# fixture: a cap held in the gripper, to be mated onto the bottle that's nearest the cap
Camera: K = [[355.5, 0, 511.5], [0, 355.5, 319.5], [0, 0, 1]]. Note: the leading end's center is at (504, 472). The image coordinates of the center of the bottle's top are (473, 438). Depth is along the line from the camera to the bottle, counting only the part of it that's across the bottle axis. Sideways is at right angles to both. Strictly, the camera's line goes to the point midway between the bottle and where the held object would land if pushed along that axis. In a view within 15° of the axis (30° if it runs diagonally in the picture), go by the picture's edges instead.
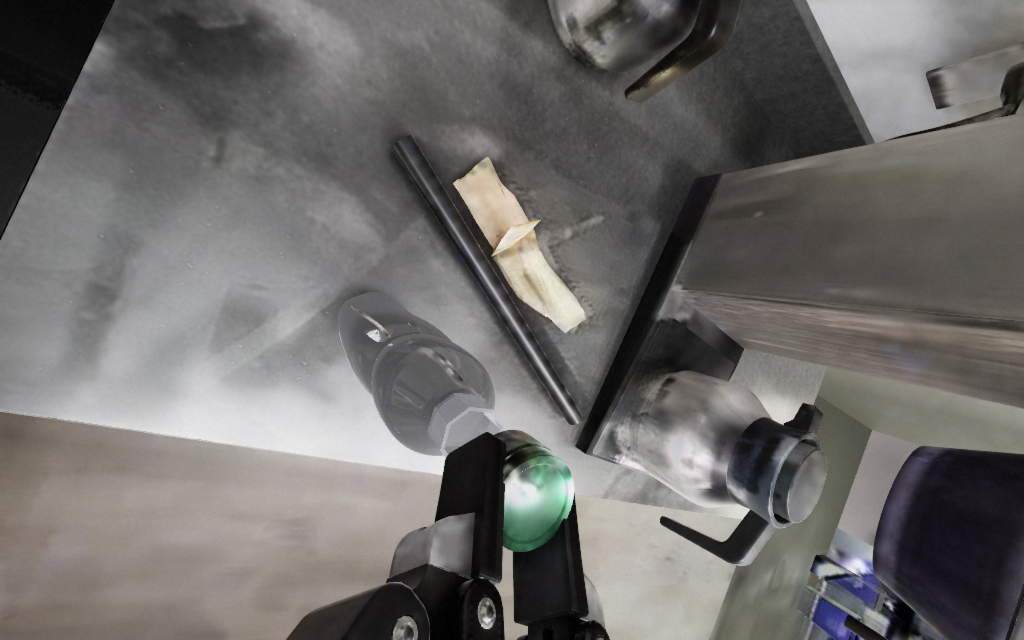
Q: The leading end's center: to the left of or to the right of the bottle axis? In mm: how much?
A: 0.6 mm right
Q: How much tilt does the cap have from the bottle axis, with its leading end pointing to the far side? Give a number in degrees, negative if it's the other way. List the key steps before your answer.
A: Leading end at (504, 472)
10 mm back along its center line: (518, 487)
If it were straight, that would be at (518, 489)
The difference has a component of 1.4 px to the near side
At about 2.32 px/mm, that's 1.4 / 2.32 = 0.6 mm
Its rear end leans asin(0.6 / 10) = 3° that way, so its leading end points to the far side
Answer: 3
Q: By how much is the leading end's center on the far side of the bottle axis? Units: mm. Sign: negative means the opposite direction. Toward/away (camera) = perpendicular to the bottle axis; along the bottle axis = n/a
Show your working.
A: Leading end at (504, 472), bottle at (473, 438)
Gap along the axis ≈ 14.2 mm
Pushed straight on, it lands at (487, 453)
Its miss has a component of 20.3 px to the far side
Scale that way ≈ 2.17 px/mm
Offset = 20.3 / 2.17 = 9.4 mm
Answer: 9.4
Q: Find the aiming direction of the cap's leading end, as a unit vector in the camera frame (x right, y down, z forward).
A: [-0.47, -0.09, 0.88]
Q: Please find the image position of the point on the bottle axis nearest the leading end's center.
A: (489, 457)
